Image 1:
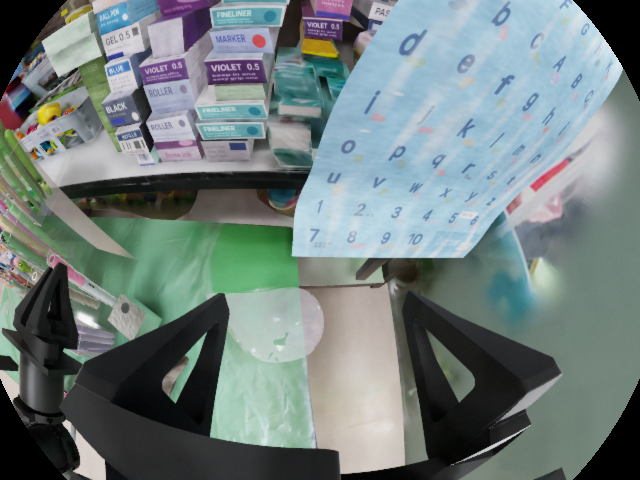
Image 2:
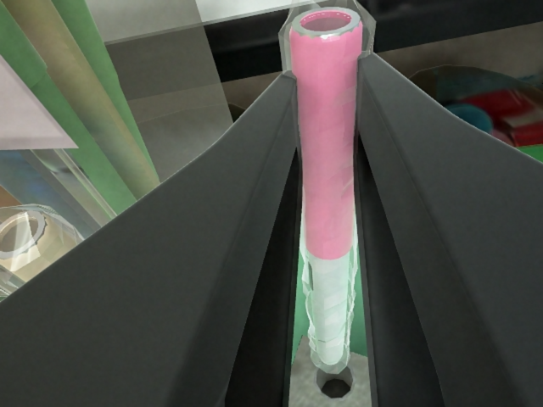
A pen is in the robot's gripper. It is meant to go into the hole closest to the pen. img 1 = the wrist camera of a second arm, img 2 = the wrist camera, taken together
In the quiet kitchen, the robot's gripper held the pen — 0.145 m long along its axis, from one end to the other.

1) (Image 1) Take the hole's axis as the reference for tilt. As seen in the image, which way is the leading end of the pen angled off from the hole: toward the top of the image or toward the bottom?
bottom

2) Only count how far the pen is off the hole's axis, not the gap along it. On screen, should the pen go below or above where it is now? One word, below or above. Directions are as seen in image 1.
below

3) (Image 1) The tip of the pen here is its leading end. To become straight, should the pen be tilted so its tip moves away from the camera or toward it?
It should be tilted so its tip moves toward the camera.

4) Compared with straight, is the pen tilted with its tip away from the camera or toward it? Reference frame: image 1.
It's tilted with its tip away from the camera.
